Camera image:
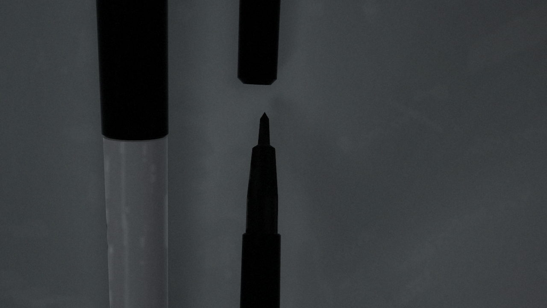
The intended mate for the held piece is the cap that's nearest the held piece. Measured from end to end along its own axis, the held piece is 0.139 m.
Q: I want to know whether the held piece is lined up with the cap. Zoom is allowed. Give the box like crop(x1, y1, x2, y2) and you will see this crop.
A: crop(160, 50, 360, 250)
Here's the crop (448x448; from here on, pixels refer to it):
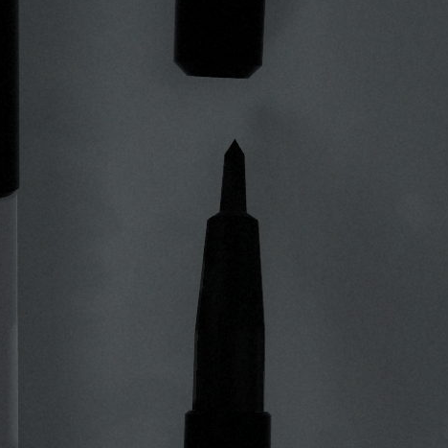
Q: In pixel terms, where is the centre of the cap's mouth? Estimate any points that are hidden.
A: [217, 76]
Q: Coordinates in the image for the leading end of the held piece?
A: [234, 138]
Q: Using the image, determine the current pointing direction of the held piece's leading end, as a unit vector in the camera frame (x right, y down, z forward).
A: [0.02, -0.98, 0.21]
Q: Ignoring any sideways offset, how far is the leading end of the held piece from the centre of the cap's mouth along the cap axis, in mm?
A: 7.2 mm
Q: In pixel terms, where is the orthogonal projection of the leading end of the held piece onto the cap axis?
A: [215, 139]
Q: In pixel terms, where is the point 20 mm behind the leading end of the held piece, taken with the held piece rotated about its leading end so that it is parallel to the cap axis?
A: [228, 300]
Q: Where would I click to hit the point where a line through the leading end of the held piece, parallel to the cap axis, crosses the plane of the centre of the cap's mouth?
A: [237, 77]
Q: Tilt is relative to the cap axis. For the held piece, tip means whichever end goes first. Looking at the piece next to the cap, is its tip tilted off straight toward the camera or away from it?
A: Its tip is tilted off away from the camera.
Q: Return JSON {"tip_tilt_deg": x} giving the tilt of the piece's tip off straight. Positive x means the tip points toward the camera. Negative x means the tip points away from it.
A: {"tip_tilt_deg": -24}
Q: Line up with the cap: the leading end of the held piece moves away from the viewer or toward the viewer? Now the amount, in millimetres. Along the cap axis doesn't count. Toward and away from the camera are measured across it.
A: Can't tell exactly from this view: somewhere between 16.0 mm toward and 5.0 mm away. A closer look or another angle would help.
